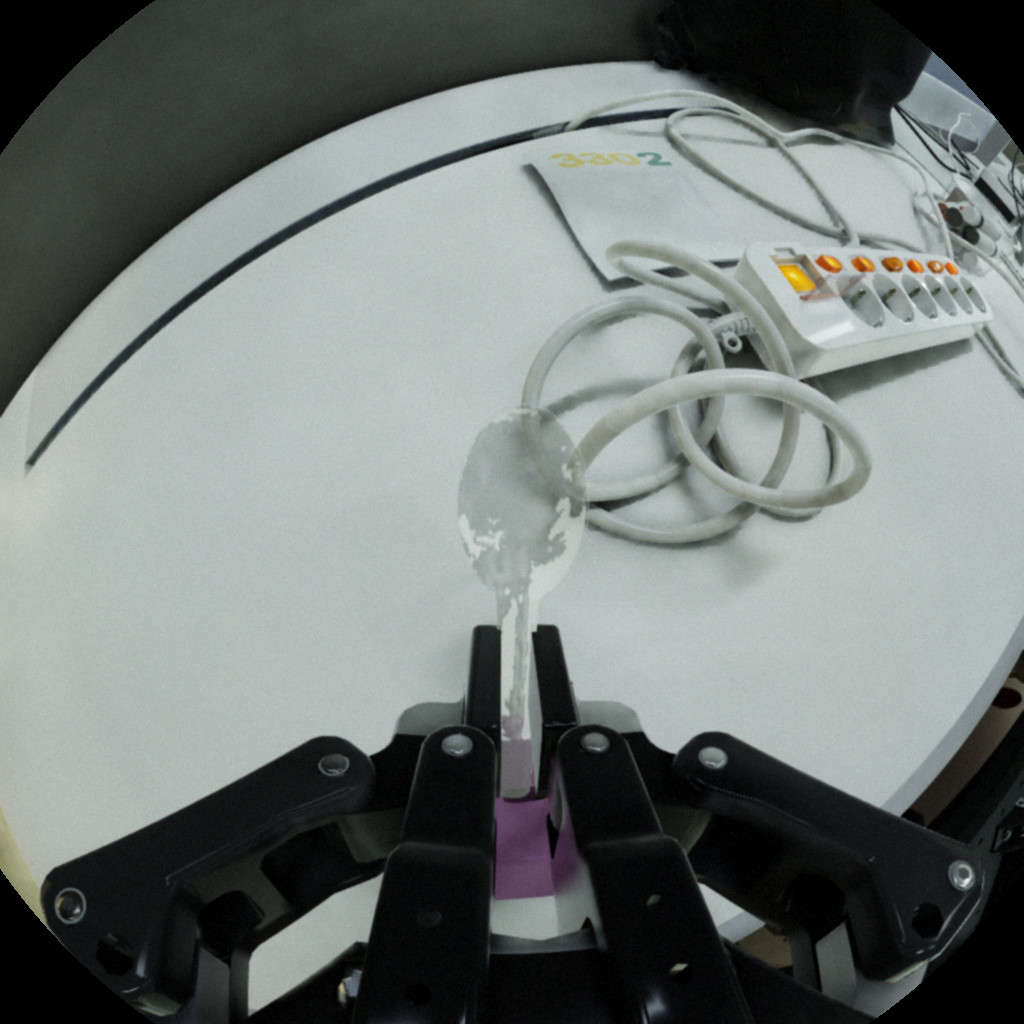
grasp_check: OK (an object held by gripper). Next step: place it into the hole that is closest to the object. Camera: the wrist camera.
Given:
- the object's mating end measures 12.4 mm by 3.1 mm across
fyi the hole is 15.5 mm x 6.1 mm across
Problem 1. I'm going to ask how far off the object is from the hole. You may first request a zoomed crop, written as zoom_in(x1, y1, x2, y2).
zoom_in(430, 680, 600, 850)
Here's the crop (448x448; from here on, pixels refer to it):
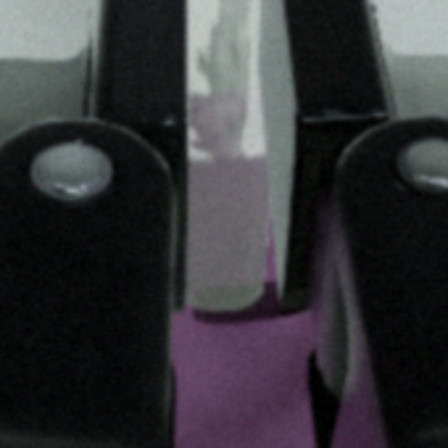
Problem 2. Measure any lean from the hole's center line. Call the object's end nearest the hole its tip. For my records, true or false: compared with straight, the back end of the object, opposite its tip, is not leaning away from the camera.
True
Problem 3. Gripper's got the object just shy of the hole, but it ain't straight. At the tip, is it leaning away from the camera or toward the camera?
Away
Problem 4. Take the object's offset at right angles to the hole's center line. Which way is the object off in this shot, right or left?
It's off to the left.
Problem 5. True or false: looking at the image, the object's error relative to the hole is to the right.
False
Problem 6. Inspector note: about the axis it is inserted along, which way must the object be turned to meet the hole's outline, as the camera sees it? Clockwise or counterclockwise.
counterclockwise
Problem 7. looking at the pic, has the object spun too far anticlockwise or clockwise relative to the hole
clockwise
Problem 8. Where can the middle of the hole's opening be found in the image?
(254, 302)
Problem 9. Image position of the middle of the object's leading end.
(211, 305)
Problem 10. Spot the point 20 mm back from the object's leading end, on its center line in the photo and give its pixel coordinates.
(215, 209)
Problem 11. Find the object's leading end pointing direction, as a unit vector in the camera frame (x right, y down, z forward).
[-0.03, 0.95, 0.30]
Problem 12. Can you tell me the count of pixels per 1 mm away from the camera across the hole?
6.1
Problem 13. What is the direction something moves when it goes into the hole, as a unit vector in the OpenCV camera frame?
[0.20, 0.93, 0.29]
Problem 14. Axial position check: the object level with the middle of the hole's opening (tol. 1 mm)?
yes
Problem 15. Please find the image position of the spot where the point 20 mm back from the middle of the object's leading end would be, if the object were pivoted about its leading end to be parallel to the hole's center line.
(174, 211)
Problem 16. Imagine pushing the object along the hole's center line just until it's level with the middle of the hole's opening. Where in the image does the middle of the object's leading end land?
(212, 307)
